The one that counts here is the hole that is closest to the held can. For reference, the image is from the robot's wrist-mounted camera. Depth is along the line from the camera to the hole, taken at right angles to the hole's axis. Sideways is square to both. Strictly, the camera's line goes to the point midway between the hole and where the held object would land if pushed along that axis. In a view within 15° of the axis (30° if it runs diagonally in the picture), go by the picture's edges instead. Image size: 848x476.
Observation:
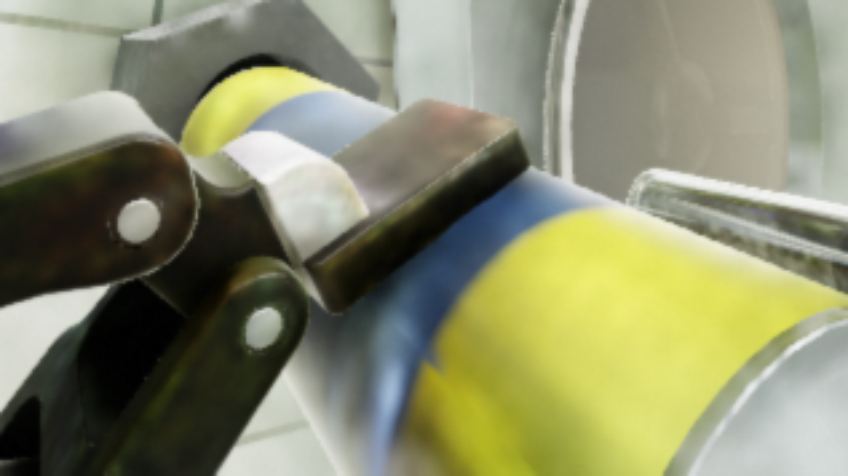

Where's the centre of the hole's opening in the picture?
(267, 144)

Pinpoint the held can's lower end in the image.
(263, 152)

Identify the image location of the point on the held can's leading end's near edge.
(185, 121)

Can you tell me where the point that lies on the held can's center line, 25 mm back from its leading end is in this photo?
(293, 179)

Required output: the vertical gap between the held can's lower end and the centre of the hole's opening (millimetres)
6.0

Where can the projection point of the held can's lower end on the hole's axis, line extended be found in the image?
(276, 147)

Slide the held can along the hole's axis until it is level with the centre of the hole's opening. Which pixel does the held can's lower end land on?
(254, 149)

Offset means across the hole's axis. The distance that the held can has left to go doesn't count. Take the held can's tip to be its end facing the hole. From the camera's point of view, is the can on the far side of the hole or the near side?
The near side

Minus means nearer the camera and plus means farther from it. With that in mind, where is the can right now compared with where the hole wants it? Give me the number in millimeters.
-4.4 mm

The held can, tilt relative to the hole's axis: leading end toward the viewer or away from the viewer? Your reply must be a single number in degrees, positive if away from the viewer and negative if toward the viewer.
7

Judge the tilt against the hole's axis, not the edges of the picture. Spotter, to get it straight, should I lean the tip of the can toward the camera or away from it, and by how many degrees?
Toward the camera, 7°

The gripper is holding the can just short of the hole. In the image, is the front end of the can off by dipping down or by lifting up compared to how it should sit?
up

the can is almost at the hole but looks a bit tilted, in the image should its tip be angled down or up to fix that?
its tip should be angled down.
